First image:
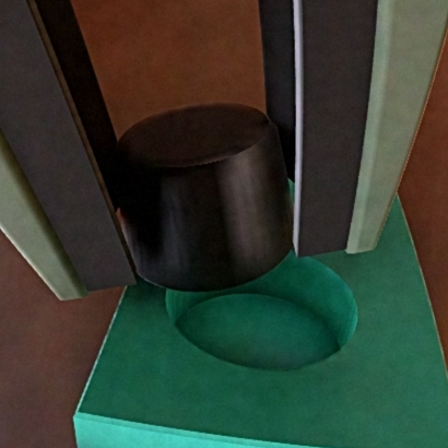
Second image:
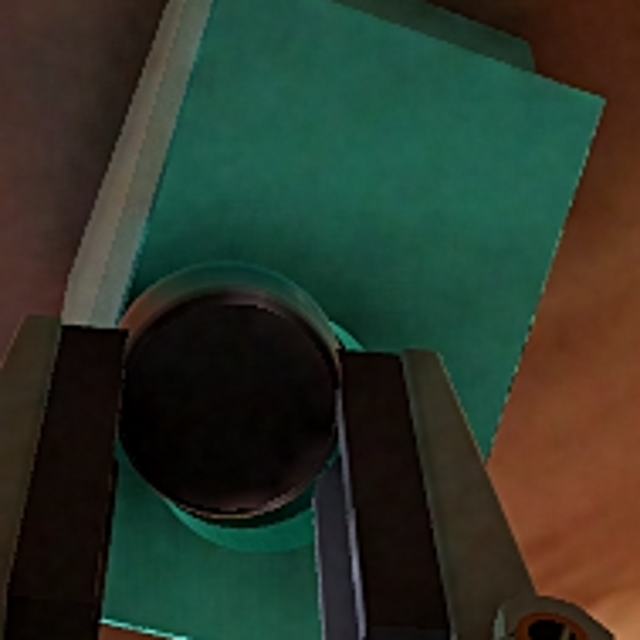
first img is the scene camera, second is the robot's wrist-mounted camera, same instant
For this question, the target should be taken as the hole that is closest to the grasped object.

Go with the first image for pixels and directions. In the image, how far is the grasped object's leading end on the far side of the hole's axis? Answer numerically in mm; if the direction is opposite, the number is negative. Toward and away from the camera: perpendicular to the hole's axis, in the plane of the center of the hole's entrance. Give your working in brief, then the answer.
The first image: leading end at (211, 237), hole at (262, 299)
The second image: leading end at (224, 378), hole at (270, 431)
Let g be the gap along the axis, d the offset away from the first image's camera, and s the offset to the right in the first image
s ≈ -9.6 mm
In the first image it looks 8.8 mm out along the axis: 0.78 g + 0.62 d + 0.04 s = 8.8
In the second image it looks -1.3 mm across the axis (down is positive): -0.91 d - 0.42 s = -1.3
Solving: g = 7.1 mm, d = 5.9 mm
So: 5.9
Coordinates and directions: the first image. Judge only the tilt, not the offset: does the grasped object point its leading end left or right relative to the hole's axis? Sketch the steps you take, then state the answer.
Leading end at (211, 237)
10 mm back along its center line: (202, 185)
If it were straight, that would be at (214, 184)
The difference has a component of 11.5 px left
At about 6.32 px/mm, that's 11.5 / 6.32 = 1.8 mm
Its tail end leans asin(1.8 / 10) = 10° that way, so its leading end points right
So: Right
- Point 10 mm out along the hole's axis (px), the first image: (269, 248)
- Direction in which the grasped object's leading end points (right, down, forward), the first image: [0.24, 0.81, 0.53]
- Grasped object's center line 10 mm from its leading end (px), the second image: (227, 392)
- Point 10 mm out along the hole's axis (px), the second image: (290, 448)
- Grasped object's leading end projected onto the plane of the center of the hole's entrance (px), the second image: (212, 369)
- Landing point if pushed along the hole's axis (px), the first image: (208, 272)
